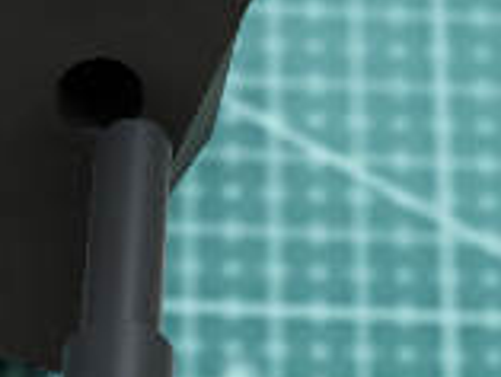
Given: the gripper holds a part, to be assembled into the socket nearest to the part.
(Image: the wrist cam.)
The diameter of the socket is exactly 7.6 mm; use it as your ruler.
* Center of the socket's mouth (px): (99, 96)
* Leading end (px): (133, 139)
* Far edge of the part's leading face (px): (135, 165)
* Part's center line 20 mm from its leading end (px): (121, 325)
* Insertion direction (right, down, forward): [-0.02, -0.69, 0.73]
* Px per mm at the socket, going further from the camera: 10.0
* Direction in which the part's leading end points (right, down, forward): [0.05, -0.83, 0.56]
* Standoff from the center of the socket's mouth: 2 mm
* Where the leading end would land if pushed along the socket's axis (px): (133, 123)

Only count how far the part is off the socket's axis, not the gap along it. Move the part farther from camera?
No

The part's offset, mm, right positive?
3 mm

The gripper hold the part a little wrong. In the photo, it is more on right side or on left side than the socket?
Right side

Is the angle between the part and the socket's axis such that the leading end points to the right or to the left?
Right

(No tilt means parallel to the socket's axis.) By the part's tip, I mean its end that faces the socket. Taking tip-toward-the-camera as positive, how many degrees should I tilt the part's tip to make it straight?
-12.6 degrees

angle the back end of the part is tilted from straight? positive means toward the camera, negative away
-12.6°
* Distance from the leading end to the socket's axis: 4 mm
